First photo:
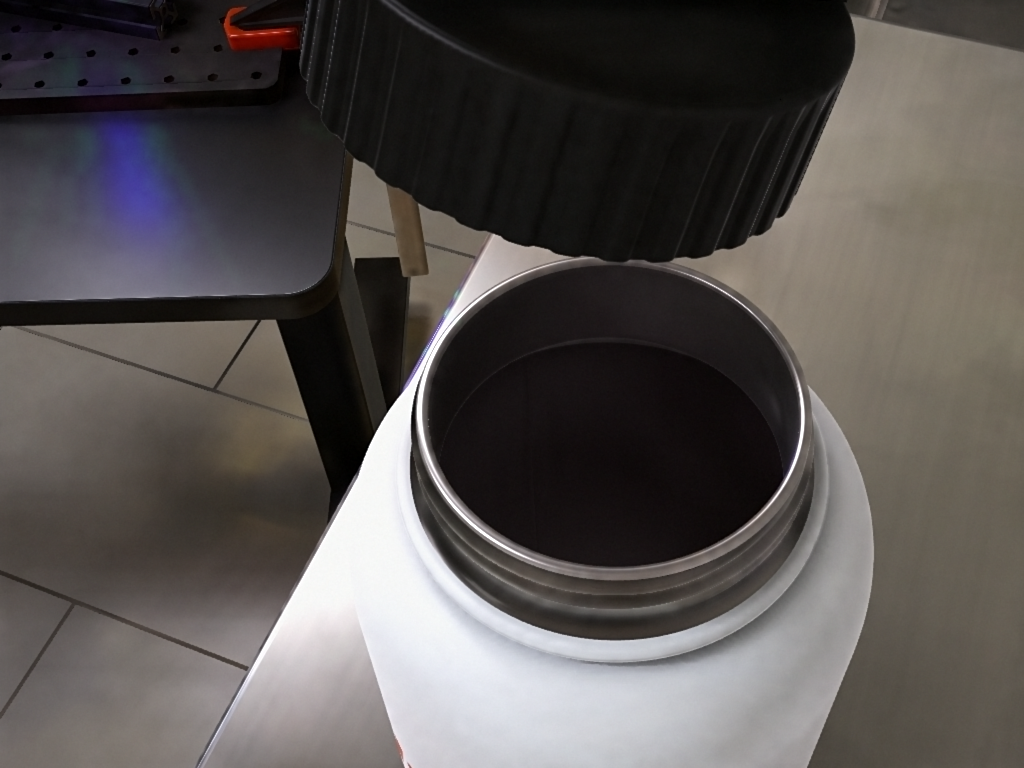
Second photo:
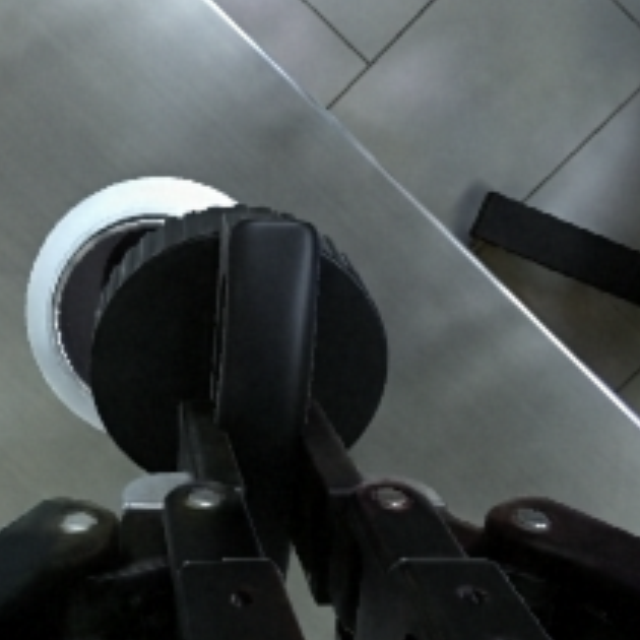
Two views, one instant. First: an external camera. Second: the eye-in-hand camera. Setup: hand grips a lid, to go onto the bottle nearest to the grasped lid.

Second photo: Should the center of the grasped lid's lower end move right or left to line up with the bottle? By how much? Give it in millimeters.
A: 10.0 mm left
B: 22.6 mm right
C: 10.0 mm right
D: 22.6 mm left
D
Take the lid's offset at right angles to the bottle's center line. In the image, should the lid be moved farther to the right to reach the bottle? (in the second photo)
No
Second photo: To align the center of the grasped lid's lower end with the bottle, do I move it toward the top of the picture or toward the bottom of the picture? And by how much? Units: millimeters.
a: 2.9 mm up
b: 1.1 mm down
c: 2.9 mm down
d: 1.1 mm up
d
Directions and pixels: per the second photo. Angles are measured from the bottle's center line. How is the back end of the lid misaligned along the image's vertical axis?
Tilted down
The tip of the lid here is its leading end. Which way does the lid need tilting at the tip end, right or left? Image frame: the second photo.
Right
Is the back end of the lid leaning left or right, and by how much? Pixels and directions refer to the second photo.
Right, 3°
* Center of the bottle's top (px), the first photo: (612,400)
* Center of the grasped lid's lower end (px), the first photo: (555,99)
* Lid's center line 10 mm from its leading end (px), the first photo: (575,33)
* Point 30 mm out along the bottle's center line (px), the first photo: (617,267)
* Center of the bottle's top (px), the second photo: (150,320)
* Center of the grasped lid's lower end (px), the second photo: (231,337)
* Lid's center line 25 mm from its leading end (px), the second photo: (240,383)
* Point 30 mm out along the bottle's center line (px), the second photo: (143,329)
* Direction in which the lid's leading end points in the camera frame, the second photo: [0.02, -0.40, 0.91]
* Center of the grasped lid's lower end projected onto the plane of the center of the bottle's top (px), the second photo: (227,324)
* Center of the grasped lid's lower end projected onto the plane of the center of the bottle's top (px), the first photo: (559,292)
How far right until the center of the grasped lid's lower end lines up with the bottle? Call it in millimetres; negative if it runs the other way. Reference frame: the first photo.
8.2
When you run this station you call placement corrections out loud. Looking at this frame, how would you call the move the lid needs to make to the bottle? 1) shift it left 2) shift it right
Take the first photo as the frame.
2
